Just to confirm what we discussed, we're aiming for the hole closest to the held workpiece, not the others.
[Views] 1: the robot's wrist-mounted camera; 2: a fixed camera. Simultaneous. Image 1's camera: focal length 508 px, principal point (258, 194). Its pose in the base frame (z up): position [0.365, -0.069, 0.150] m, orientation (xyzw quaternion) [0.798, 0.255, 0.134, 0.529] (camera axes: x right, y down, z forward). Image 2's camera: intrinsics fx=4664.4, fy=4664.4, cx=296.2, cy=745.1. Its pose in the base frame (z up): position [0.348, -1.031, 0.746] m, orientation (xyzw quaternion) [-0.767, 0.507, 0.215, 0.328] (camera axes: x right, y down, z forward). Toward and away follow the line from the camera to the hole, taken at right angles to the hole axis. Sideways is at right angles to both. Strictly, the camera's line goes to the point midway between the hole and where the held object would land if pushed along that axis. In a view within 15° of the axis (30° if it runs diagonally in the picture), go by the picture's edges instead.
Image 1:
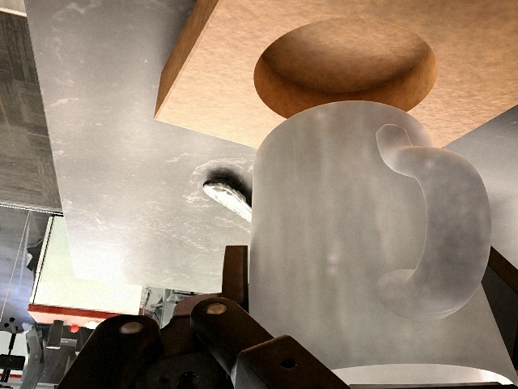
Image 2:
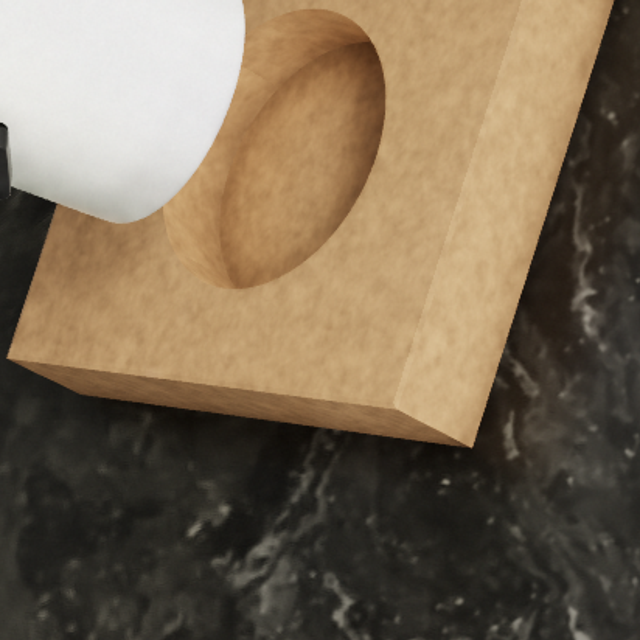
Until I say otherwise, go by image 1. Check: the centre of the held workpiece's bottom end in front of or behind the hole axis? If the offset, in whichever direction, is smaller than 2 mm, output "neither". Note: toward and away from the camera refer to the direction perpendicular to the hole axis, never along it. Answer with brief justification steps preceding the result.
Image 1: leading end at (340, 161), hole at (342, 82)
Image 2: leading end at (168, 95), hole at (272, 148)
Let g be the gap along the axis, d the offset away from image 1's camera, and s the offset to the right in image 1
s ≈ -1.1 mm
In image 1 it looks 28.3 mm out along the axis: 0.81 g + 0.59 d = 28.3
In image 2 it looks 26.8 mm out along the axis: 0.76 g - 0.41 d + 0.5 s = 26.8
Solving: g = 35.5 mm, d = -0.8 mm
=> neither
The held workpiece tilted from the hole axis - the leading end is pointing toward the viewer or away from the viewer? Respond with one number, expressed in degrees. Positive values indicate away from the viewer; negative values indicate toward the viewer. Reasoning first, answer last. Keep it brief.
If it were straight, the held workpiece would be seen about 62° from end-on
It's seen about 51° from end-on
Its tail end leans 62 - 51 = 11° toward the viewer, so its leading end points away from the viewer
=> 11
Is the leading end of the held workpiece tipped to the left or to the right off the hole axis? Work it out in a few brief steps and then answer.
Leading end at (340, 161)
50 mm back along its center line: (358, 287)
If it were straight, that would be at (342, 297)
The difference has a component of 16.3 px to the right
At about 3.2 px/mm, that's 16.3 / 3.2 = 5.1 mm
Its tail end leans asin(5.1 / 50) = 6° that way, so its leading end points to the left
=> left
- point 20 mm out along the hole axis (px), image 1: (343, 125)
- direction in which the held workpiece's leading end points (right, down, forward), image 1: [-0.02, -0.81, 0.59]
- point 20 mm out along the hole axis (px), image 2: (214, 116)
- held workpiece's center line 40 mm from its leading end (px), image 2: (23, 32)
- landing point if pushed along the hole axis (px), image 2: (271, 153)
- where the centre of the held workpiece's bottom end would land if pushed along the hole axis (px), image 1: (340, 81)
